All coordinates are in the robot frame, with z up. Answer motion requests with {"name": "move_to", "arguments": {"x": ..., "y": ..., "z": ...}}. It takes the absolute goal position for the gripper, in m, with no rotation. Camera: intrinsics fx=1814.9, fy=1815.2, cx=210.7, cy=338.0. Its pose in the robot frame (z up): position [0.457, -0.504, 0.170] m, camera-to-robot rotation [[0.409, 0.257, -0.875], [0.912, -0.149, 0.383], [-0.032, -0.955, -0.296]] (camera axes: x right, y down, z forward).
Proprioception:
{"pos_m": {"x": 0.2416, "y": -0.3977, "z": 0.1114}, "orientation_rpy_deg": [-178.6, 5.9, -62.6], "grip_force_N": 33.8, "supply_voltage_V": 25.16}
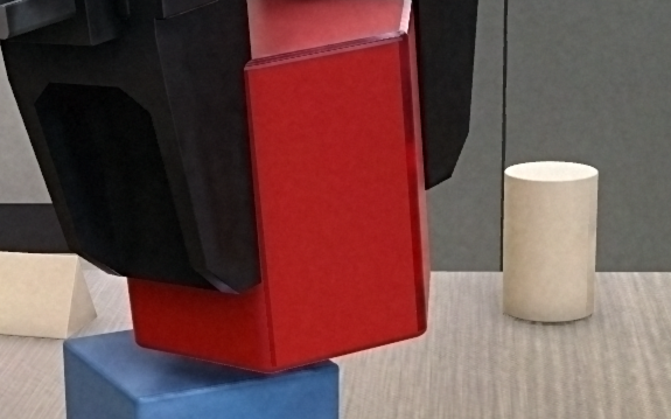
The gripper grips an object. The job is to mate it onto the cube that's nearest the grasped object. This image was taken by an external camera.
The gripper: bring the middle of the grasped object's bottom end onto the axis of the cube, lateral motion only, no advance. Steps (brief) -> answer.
Now at {"x": 0.2416, "y": -0.3977, "z": 0.1114}
Move by {"x": -0.0062, "y": -0.0111, "z": 0.0000}
x: 0.2416 - 0.0062 = 0.2354
y: -0.3977 - 0.0111 = -0.4088
z: 0.1114 + 0.0000 = 0.1114
So: {"name": "move_to", "arguments": {"x": 0.2354, "y": -0.4088, "z": 0.1114}}
